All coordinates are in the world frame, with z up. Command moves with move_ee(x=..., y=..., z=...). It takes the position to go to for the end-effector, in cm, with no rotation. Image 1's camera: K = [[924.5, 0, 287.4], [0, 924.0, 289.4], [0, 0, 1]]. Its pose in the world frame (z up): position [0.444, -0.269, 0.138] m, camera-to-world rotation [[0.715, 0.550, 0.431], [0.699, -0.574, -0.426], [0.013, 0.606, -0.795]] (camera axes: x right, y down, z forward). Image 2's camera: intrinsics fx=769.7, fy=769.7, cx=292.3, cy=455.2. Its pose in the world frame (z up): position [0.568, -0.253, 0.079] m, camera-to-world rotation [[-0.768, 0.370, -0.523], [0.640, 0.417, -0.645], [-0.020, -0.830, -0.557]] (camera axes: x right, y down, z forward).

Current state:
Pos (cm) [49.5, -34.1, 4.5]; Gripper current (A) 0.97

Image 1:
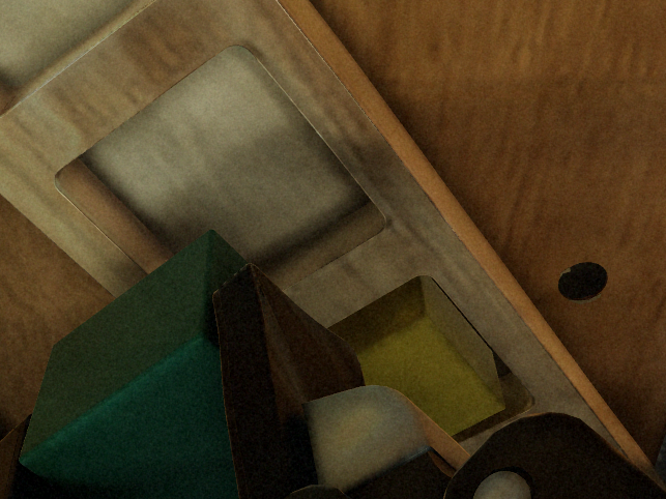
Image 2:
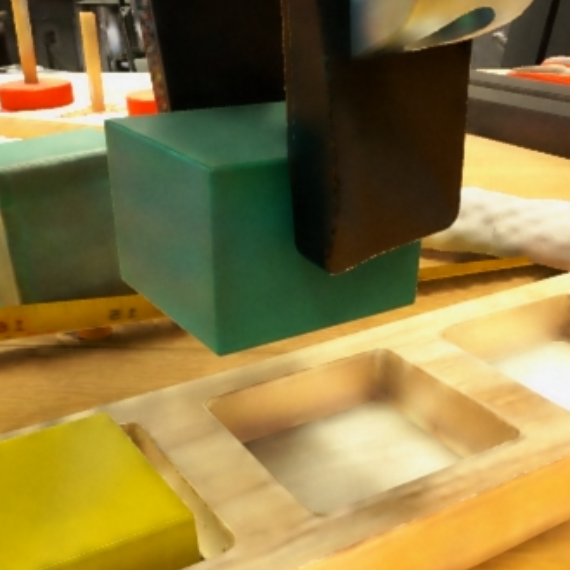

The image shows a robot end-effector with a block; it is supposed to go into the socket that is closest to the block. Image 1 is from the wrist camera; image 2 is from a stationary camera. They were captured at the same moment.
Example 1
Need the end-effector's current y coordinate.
-34.1

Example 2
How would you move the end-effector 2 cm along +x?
move_ee(x=51.5, y=-34.1, z=4.5)

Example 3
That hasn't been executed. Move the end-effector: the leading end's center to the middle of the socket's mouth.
move_ee(x=48.6, y=-32.9, z=2.4)
